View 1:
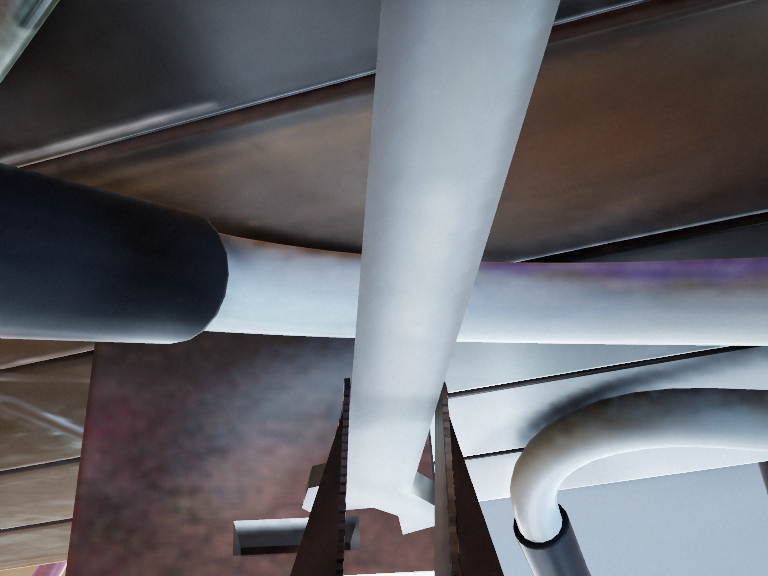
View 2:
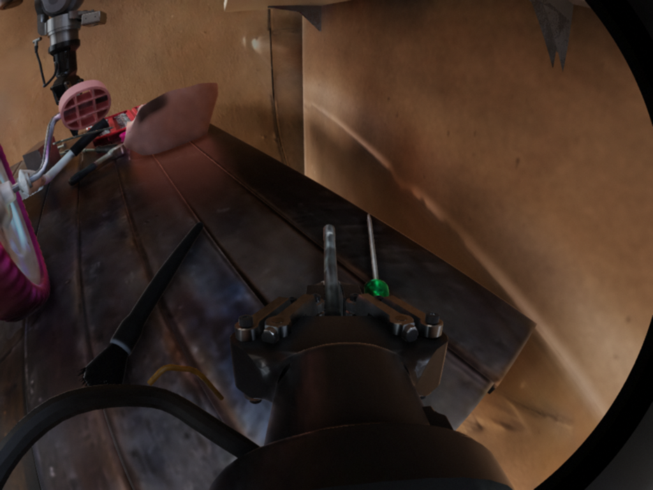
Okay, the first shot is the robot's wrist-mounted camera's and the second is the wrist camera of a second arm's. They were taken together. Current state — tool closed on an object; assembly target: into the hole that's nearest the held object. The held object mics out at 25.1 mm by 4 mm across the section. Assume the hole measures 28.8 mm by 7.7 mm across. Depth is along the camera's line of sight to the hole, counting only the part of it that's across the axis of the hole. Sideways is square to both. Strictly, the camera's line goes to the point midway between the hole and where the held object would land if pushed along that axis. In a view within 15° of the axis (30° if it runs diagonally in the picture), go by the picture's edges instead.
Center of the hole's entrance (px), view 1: (296, 535)
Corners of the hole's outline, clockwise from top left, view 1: (233, 520), (358, 515), (360, 549), (232, 555)
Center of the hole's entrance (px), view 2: (46, 147)
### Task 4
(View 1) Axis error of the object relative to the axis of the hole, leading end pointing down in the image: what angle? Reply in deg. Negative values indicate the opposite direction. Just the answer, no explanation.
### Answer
3.2
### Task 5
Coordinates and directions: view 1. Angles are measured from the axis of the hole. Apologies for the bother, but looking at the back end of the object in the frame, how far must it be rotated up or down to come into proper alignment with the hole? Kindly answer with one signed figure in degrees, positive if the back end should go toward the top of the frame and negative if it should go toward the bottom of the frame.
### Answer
-3.2°
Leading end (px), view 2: (54, 143)
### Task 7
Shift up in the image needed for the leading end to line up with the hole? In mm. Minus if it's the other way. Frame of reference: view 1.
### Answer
4
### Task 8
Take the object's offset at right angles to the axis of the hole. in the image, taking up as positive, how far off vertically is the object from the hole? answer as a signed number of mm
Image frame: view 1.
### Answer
-4 mm
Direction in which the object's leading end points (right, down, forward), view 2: [-0.94, 0.16, -0.30]
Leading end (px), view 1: (369, 519)
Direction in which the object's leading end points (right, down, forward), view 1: [-0.08, 0.54, 0.83]
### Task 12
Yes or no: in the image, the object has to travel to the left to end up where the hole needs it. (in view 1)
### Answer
Yes
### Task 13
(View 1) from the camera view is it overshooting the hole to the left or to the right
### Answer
to the right
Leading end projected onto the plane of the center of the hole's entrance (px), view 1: (356, 554)
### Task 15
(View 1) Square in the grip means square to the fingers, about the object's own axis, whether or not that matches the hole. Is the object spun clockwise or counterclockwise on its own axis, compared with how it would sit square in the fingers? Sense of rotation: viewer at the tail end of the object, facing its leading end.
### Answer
Clockwise
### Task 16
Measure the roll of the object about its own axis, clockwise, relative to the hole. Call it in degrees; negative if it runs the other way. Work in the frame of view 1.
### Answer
10.9
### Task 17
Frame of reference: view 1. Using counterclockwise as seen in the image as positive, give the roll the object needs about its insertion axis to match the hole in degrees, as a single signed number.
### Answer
10.9
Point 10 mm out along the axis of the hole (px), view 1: (297, 525)
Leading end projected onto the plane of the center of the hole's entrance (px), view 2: (42, 147)
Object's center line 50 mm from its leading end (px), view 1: (392, 412)
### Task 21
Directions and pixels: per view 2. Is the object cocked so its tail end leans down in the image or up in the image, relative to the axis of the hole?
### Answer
Down
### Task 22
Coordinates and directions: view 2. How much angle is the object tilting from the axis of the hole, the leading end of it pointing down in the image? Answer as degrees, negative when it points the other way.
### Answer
-3.0
